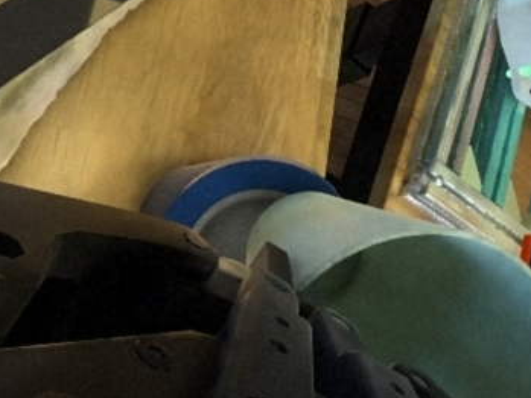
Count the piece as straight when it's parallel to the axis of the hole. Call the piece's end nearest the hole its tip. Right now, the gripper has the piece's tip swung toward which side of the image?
Left

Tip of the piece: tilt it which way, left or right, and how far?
8° to the right

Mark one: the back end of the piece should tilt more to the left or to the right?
left

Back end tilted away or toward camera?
away

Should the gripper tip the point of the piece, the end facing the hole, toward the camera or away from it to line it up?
Away from it

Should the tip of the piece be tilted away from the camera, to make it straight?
Yes

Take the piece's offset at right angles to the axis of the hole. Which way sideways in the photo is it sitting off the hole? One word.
right

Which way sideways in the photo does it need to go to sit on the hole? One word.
left

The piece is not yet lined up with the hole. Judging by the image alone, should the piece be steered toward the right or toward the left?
Toward the left

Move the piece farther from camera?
Yes
